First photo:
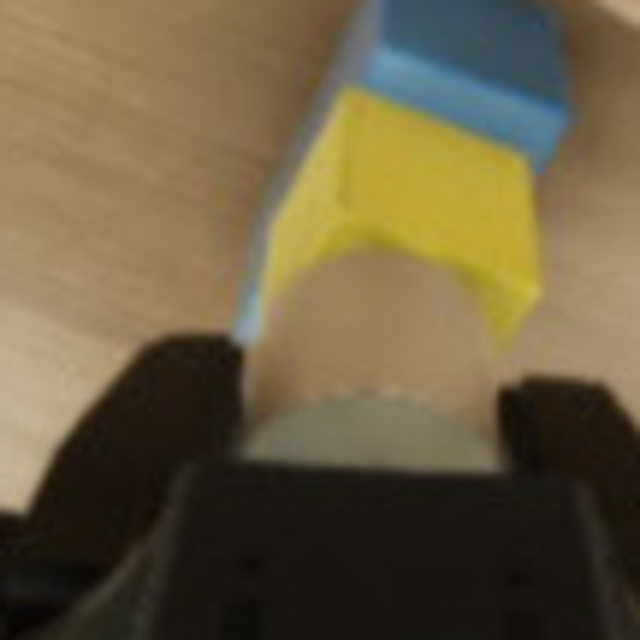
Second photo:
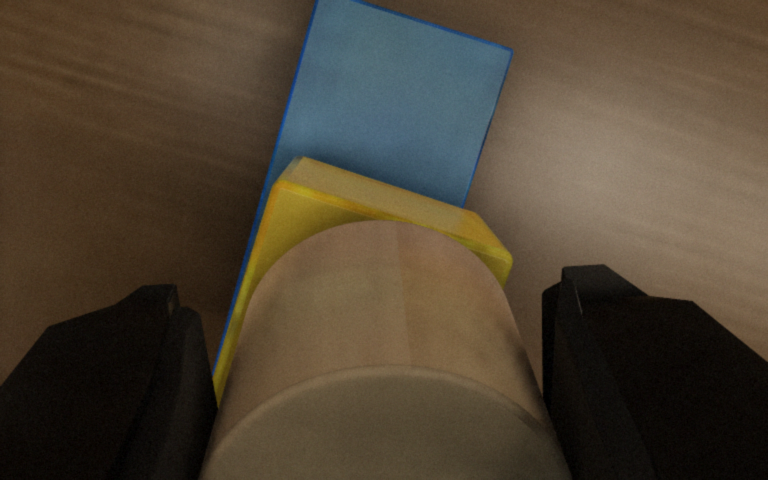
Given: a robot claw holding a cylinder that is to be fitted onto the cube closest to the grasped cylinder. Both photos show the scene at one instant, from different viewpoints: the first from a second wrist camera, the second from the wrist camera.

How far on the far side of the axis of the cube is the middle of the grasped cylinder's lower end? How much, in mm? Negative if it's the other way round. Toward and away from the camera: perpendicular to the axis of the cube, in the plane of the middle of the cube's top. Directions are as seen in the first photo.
0.0

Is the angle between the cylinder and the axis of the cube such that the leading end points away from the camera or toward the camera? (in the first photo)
Away

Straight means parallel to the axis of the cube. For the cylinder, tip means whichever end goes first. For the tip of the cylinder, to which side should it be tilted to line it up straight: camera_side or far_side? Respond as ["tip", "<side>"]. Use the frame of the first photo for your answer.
["tip", "camera_side"]

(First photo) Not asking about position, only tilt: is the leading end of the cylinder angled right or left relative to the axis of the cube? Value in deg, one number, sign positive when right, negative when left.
-1.0

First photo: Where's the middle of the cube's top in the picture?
(391, 329)

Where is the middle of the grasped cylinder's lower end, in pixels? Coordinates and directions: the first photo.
(372, 349)

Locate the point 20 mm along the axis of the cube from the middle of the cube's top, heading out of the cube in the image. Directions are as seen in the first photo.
(385, 443)

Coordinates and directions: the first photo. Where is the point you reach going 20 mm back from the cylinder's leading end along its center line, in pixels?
(368, 444)

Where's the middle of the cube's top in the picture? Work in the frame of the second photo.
(357, 334)

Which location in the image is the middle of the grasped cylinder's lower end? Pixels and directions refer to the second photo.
(378, 343)

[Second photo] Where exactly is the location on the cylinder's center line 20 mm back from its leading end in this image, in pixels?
(383, 456)

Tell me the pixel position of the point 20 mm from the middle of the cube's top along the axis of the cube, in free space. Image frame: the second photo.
(357, 404)

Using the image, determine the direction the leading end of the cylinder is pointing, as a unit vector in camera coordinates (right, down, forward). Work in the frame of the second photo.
[-0.03, -0.37, 0.93]

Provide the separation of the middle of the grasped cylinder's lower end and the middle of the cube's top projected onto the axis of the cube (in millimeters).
3.8 mm

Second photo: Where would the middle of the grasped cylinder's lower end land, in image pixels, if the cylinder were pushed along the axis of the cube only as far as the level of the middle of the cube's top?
(378, 332)

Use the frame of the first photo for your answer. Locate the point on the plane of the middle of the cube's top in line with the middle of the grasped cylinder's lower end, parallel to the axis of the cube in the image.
(373, 328)
